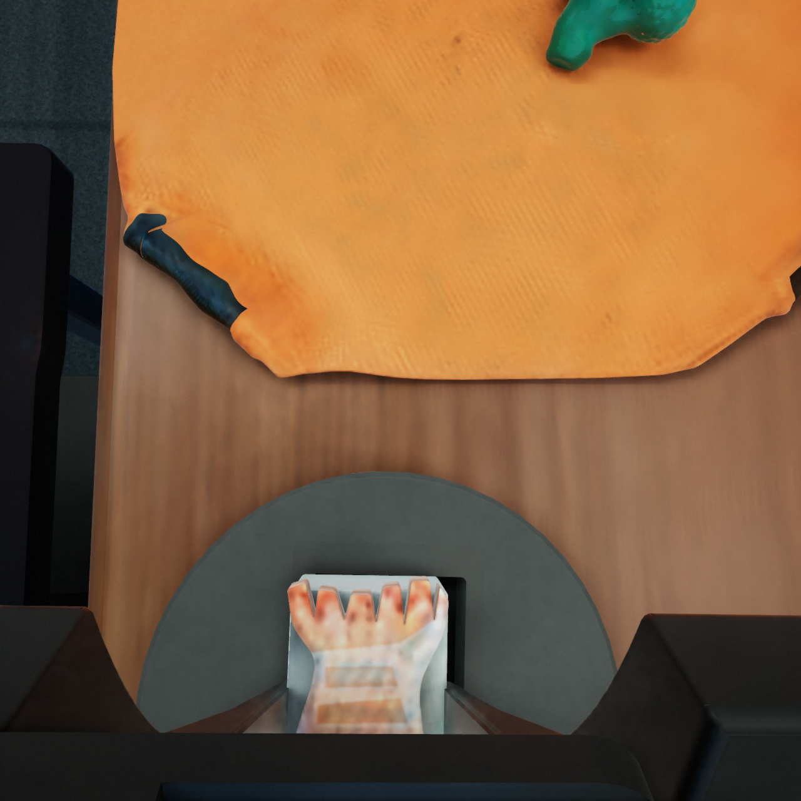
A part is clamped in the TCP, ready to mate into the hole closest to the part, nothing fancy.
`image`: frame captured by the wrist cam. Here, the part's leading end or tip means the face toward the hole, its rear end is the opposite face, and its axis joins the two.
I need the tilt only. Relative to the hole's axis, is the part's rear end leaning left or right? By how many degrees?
Left, 0.4°
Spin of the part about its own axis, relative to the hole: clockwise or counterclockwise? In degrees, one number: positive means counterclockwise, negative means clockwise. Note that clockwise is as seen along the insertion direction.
0.6
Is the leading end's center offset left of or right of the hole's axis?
Left
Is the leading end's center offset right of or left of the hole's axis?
Left
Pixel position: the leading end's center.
(366, 706)
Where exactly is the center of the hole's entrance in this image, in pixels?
(383, 717)
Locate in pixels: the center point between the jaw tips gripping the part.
(361, 696)
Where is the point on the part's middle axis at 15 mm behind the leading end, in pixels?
(365, 731)
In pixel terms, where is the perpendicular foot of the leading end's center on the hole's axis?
(383, 719)
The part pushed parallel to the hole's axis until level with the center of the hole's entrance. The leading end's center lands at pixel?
(366, 704)
